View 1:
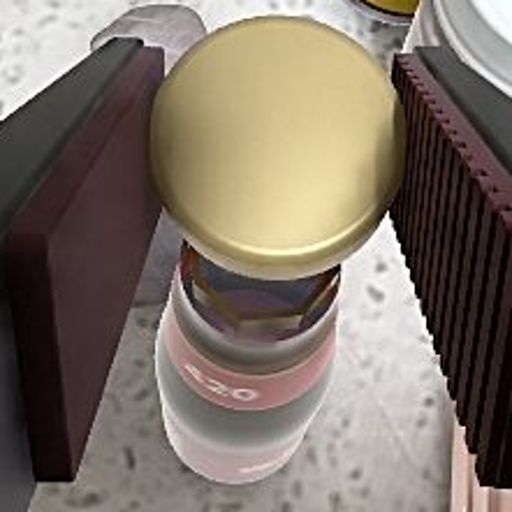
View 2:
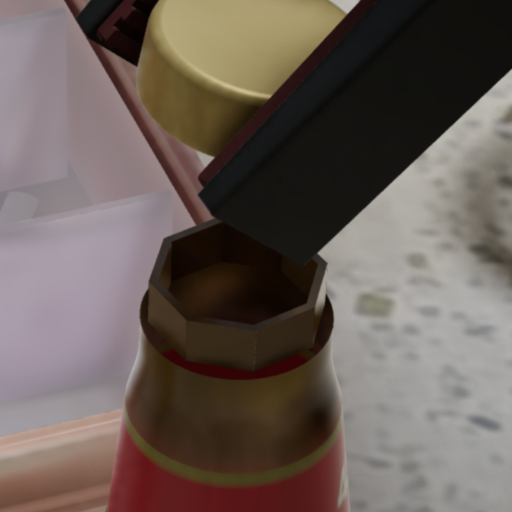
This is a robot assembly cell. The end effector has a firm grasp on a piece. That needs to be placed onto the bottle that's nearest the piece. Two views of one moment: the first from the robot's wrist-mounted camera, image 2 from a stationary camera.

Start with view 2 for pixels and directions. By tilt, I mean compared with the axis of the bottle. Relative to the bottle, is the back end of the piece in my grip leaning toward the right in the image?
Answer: Yes

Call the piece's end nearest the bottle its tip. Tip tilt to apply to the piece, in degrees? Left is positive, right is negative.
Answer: -9.6°
